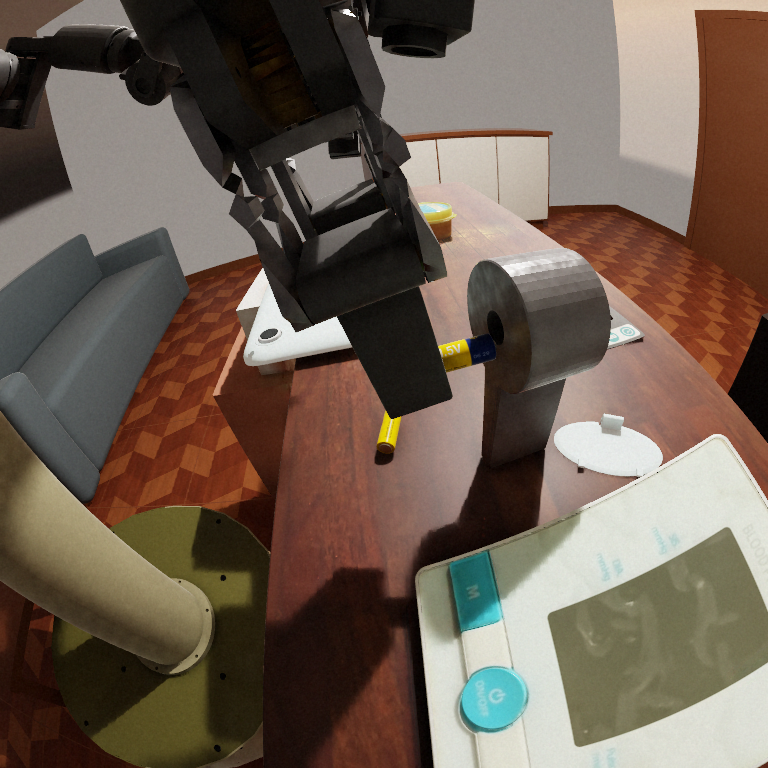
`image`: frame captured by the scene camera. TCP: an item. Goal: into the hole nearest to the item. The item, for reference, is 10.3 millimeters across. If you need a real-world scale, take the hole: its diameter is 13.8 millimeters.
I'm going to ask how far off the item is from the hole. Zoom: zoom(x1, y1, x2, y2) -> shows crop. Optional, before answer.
zoom(400, 290, 520, 410)
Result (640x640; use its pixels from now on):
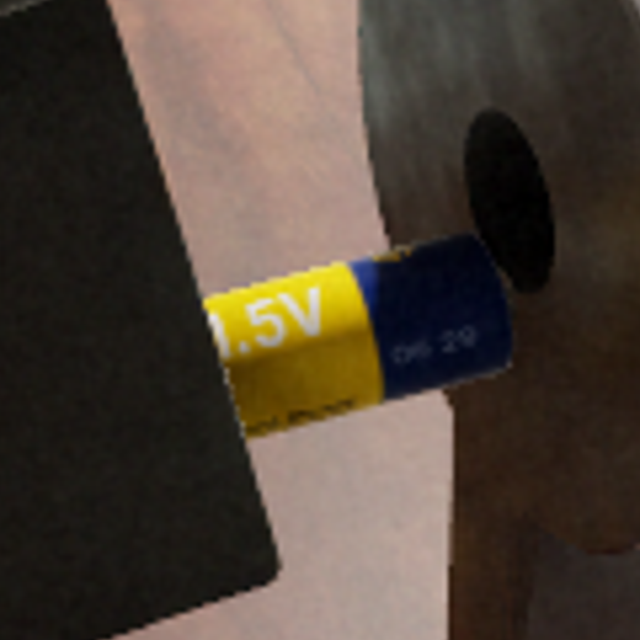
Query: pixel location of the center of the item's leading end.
(509, 294)
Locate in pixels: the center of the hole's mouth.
(508, 201)
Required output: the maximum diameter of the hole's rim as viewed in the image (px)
191
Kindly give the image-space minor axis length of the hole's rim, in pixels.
79
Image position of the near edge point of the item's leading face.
(526, 291)
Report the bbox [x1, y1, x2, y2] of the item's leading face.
[486, 228, 533, 360]
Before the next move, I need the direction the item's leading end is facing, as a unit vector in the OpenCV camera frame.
[0.96, -0.26, -0.07]
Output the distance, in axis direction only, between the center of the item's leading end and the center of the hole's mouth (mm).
3
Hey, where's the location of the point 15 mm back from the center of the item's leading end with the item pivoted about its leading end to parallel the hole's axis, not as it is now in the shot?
(316, 345)
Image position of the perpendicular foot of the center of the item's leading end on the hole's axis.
(472, 210)
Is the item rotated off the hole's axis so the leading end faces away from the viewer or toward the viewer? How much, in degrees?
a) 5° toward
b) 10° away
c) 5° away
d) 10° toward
d
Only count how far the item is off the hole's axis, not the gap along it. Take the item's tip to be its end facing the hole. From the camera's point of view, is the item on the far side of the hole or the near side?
The near side
